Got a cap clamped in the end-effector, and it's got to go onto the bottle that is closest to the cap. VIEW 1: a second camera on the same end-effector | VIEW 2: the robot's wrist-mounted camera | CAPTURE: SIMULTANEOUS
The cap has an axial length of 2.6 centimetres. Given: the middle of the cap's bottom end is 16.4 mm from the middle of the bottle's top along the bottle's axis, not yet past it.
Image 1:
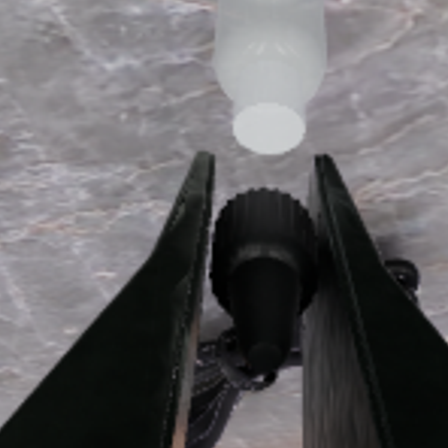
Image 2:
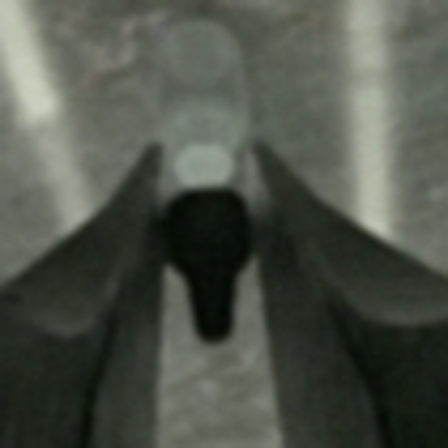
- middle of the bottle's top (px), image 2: [203, 166]
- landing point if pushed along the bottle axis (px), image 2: [204, 150]
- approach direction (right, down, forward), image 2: [-0.06, -0.63, 0.78]
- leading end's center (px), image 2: [206, 206]
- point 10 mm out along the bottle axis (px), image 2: [205, 199]
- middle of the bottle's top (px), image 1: [269, 129]
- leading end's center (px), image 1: [264, 232]

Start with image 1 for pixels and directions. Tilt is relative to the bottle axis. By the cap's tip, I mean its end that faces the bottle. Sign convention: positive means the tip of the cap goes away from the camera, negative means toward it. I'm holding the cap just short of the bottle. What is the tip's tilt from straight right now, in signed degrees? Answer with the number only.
19

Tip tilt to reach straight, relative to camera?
19° toward the camera.

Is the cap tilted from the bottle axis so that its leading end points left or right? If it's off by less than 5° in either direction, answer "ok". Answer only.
ok
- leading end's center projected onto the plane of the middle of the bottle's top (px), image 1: [265, 146]
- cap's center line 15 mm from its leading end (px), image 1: [264, 300]
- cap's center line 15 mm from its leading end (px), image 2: [211, 282]

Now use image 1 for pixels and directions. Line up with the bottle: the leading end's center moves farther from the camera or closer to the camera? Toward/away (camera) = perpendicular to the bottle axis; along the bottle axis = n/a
closer

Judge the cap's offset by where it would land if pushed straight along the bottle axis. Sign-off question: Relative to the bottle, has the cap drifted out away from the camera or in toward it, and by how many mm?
Out away from the camera, 4.1 mm
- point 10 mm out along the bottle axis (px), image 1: [268, 179]
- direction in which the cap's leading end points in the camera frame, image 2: [-0.07, -0.84, 0.54]
